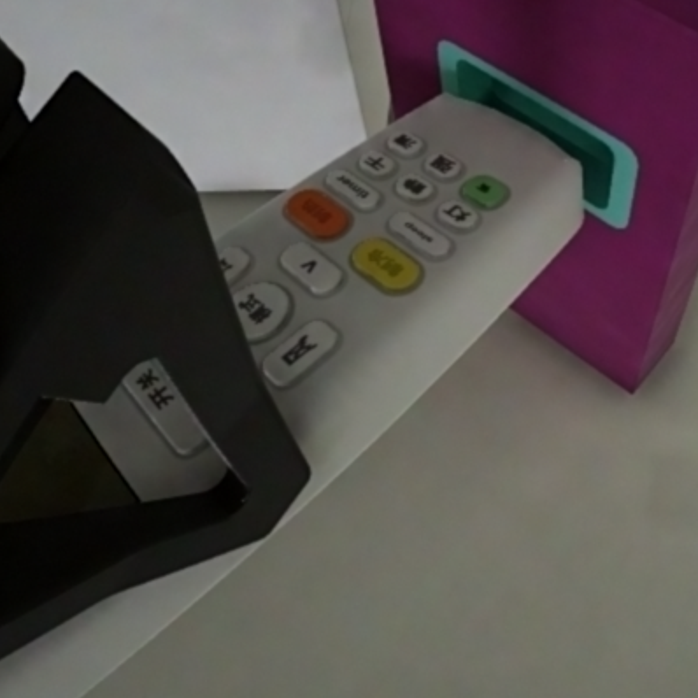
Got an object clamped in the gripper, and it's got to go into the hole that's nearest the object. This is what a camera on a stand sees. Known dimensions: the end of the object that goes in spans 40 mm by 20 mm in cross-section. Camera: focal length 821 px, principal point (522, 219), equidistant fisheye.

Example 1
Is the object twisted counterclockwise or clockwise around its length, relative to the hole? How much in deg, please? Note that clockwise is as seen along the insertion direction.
Counterclockwise, 9 degrees
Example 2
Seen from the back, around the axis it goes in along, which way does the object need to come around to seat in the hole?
Clockwise
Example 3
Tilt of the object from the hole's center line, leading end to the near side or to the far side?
Far side
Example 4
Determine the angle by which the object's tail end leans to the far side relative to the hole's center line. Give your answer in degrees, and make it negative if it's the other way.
-2
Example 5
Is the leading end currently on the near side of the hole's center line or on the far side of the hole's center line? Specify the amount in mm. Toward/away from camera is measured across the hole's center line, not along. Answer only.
Near side, 0.6 mm
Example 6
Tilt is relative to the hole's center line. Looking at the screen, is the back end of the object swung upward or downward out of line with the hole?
upward
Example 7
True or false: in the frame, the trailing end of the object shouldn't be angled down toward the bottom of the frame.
False
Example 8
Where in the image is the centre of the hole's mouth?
(531, 134)
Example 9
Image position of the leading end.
(520, 150)
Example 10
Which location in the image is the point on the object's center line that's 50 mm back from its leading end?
(338, 295)
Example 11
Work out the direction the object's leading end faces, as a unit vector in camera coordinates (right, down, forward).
[0.67, -0.57, 0.48]
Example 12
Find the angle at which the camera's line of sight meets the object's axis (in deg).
59 degrees
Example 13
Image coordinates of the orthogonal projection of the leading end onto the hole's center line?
(516, 148)
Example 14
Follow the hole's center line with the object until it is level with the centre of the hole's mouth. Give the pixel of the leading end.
(535, 136)
